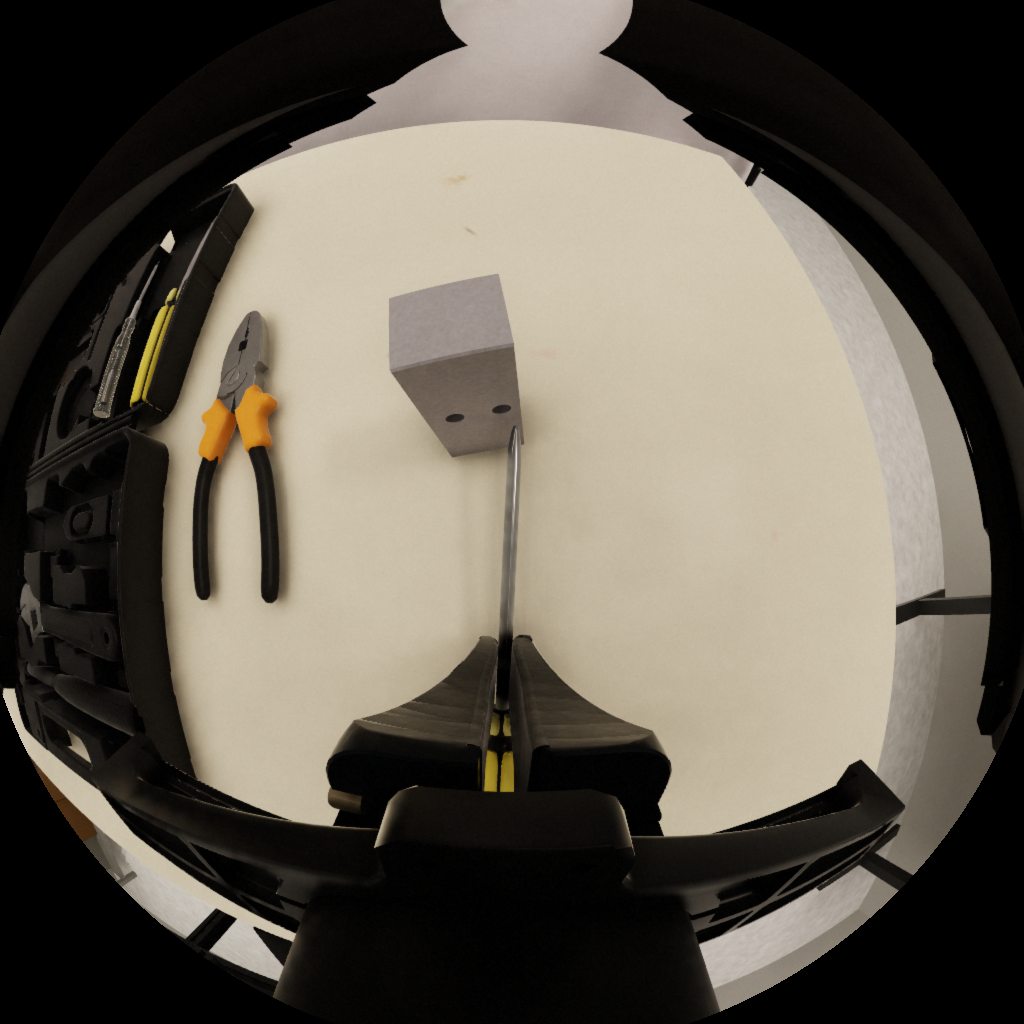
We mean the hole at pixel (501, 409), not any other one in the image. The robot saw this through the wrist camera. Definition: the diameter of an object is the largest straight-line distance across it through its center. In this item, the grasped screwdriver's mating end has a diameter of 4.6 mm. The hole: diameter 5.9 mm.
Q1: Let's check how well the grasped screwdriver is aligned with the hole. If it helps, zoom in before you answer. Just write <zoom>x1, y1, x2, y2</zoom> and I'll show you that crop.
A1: <zoom>450, 370, 580, 500</zoom>
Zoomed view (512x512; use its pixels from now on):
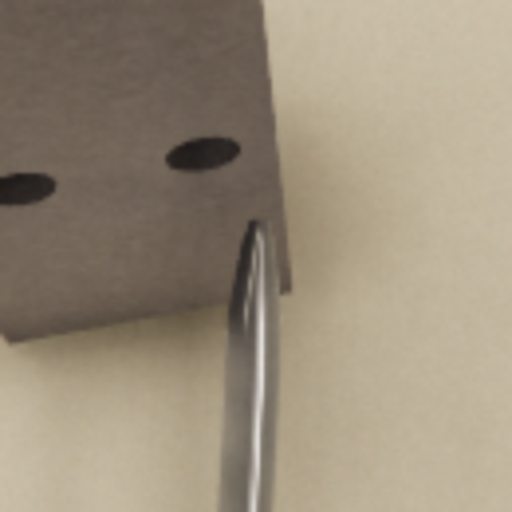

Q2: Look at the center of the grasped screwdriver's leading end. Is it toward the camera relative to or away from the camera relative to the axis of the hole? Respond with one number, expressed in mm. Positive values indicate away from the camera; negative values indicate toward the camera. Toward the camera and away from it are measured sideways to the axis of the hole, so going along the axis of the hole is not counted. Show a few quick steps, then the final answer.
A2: Leading end at [259, 222], hole at [203, 154]
Gap along the axis ≈ 2.5 mm
Pushed straight in, it lands at [254, 195]
Its miss has a component of 48.4 px away from the camera
Scale that way ≈ 5.14 px/mm
Offset = 48.4 / 5.14 = 9.4 mm
Answer: 9.4

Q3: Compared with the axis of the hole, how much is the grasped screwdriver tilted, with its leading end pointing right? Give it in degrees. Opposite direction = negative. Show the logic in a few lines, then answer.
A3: Leading end at [259, 222]
20 mm back along its center line: [247, 460]
If it were straight, that would be at [300, 452]
The difference has a component of 53.5 px left
At about 12.52 px/mm, that's 53.5 / 12.52 = 4.3 mm
Its back end leans asin(4.3 / 20) = 12° that way, so its leading end points right
Answer: 12

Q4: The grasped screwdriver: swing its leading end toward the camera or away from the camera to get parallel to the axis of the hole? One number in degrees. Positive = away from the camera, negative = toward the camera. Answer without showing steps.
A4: 5

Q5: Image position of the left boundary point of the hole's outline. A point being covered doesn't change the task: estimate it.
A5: [165, 161]

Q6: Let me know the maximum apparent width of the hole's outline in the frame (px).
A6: 77 px

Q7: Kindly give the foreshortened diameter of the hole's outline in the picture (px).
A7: 33 px

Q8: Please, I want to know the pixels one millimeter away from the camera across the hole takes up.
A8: 5.5

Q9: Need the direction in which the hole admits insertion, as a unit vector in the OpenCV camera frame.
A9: [-0.16, -0.97, 0.17]

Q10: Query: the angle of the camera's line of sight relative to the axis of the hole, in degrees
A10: 64°
